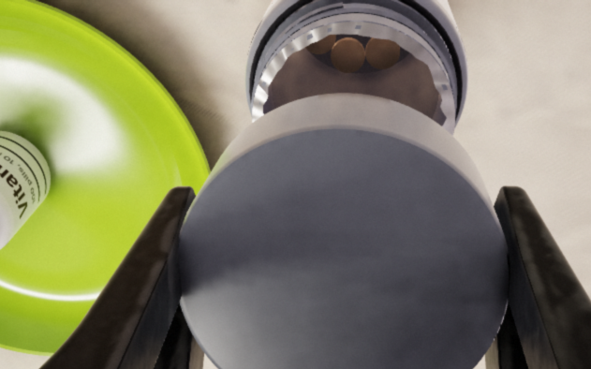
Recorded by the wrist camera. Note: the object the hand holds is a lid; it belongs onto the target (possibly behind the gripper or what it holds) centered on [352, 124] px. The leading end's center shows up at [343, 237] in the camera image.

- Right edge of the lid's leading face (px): [491, 248]
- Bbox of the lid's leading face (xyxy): [200, 93, 492, 358]
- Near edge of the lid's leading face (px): [354, 93]
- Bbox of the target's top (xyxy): [251, 22, 456, 212]
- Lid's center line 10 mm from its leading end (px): [341, 264]
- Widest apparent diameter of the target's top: 205 px
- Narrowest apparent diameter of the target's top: 190 px
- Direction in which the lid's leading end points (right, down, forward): [0.09, -0.41, 0.91]
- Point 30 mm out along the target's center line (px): [347, 195]
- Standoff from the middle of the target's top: 30.4 mm
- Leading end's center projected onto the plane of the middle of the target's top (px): [349, 159]
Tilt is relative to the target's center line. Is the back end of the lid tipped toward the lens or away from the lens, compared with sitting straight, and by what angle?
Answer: Toward the lens, 7°
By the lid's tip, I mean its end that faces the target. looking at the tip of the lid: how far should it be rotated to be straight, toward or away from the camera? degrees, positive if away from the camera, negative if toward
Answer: -7°
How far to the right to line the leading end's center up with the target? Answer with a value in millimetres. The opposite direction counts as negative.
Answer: 0.1
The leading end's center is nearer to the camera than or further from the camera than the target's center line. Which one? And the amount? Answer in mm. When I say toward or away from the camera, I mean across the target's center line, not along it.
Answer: 7.8 mm further
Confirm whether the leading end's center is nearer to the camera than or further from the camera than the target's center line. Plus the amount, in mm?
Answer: 7.8 mm further
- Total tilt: 7°
